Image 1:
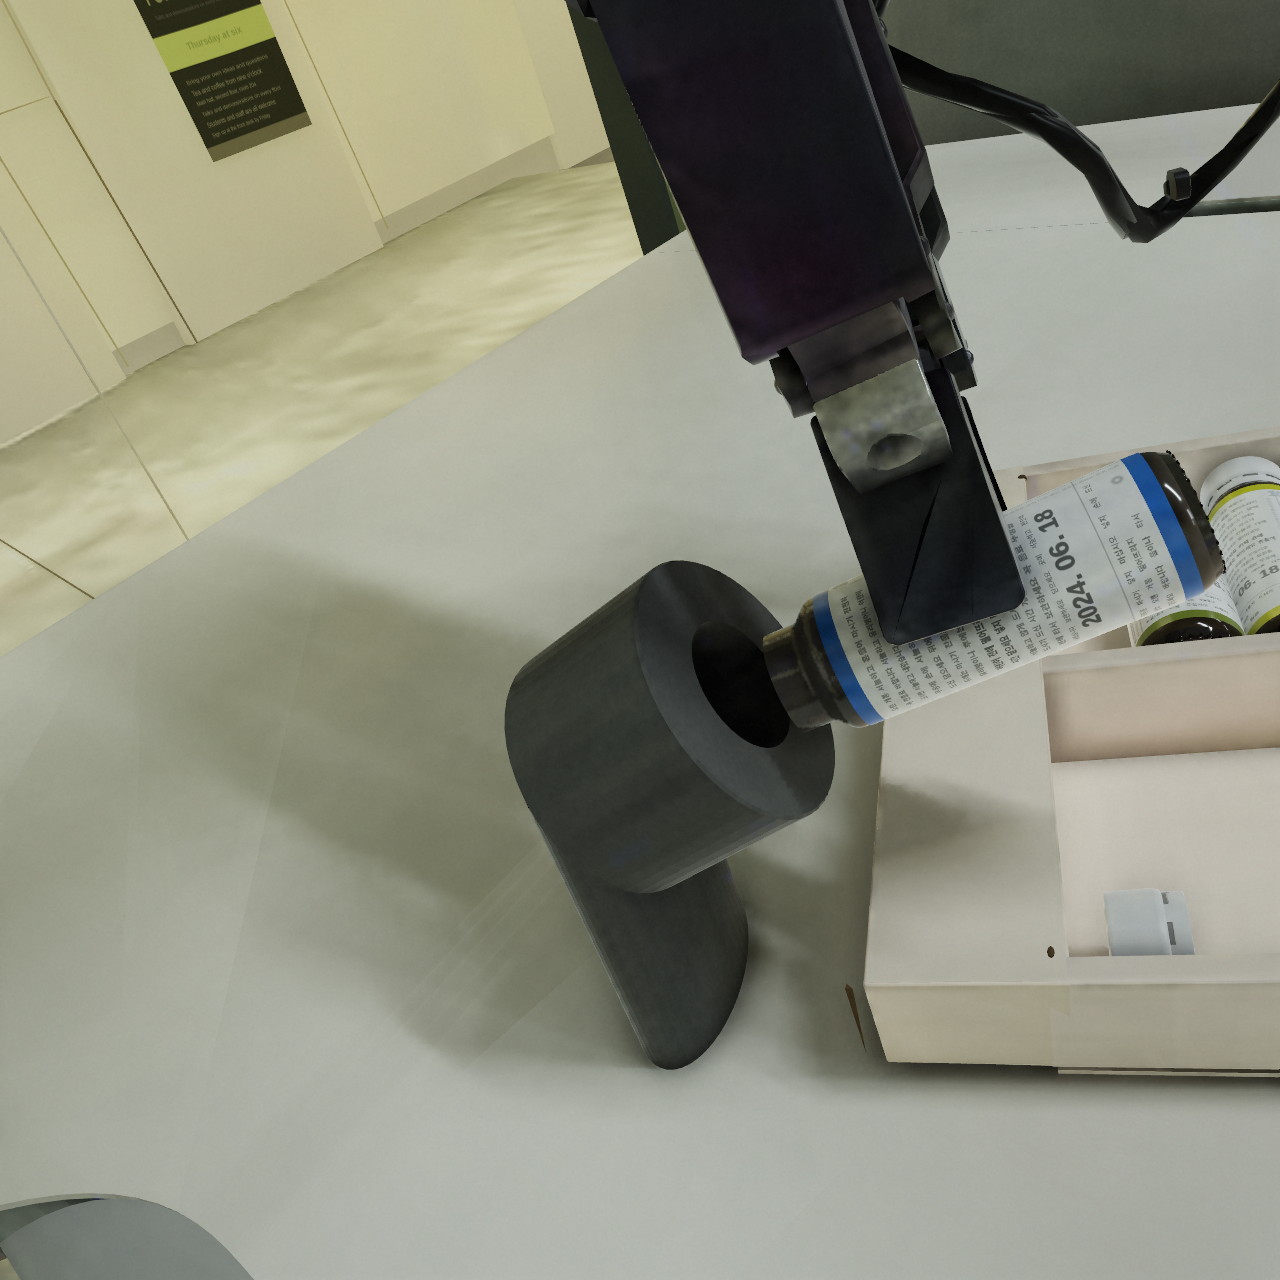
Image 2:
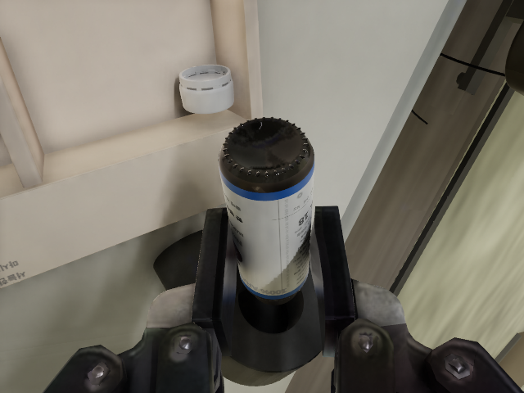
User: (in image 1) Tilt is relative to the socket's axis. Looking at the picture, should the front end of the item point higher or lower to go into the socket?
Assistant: lower

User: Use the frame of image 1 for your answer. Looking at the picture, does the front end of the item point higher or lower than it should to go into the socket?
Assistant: higher

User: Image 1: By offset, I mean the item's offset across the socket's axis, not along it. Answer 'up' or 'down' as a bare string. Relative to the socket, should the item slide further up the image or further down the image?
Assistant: up

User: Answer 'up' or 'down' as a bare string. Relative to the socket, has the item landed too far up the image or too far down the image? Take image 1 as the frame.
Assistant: down

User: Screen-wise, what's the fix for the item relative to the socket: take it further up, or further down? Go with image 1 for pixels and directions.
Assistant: Take it further up on the screen.

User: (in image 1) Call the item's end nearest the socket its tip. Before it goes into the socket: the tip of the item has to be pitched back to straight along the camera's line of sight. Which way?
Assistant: Away from the lens
